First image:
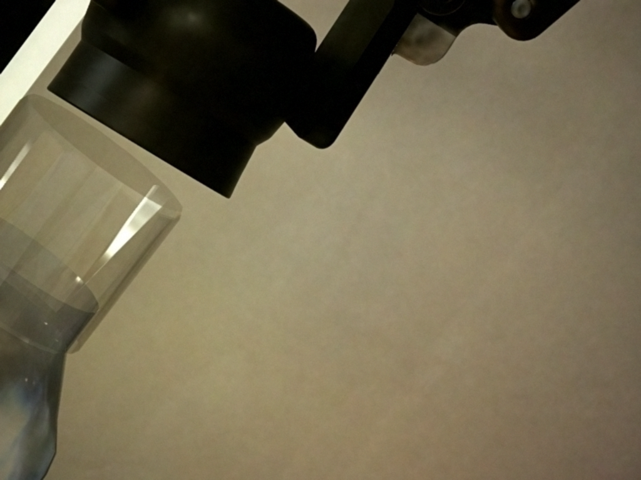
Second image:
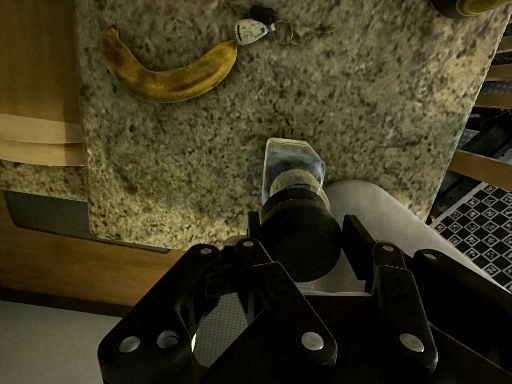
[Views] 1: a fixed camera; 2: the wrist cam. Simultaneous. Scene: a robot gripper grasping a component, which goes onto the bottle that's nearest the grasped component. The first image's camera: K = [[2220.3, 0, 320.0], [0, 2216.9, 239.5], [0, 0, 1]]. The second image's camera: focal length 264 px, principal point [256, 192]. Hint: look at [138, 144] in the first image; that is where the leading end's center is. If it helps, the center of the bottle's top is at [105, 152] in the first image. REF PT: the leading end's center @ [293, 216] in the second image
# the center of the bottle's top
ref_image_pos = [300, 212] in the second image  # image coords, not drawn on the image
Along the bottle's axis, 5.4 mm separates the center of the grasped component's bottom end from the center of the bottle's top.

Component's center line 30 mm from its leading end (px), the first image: [207, 29]
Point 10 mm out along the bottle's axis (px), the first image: [132, 116]
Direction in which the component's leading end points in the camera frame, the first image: [-0.52, 0.86, 0.00]
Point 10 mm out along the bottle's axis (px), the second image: [302, 218]
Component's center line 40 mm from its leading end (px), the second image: [302, 255]
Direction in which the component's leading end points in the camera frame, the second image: [-0.01, -0.49, 0.87]
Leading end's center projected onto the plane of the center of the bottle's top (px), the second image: [293, 213]
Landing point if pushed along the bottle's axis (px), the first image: [123, 163]
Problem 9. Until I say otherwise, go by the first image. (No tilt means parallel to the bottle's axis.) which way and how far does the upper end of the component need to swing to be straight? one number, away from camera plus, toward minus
-7°
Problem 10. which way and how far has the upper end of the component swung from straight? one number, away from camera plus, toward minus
+7°
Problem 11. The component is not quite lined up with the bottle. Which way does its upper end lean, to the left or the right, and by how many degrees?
To the left, 6°
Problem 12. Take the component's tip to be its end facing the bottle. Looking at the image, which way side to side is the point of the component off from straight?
Right
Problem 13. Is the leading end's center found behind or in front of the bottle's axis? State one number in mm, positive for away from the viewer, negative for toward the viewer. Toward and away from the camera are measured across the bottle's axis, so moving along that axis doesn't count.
3
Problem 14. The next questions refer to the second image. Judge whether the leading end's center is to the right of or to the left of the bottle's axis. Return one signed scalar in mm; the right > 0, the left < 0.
-5
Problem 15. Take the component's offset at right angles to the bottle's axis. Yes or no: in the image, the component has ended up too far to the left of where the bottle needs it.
Yes
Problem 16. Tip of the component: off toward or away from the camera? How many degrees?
Toward, 10°
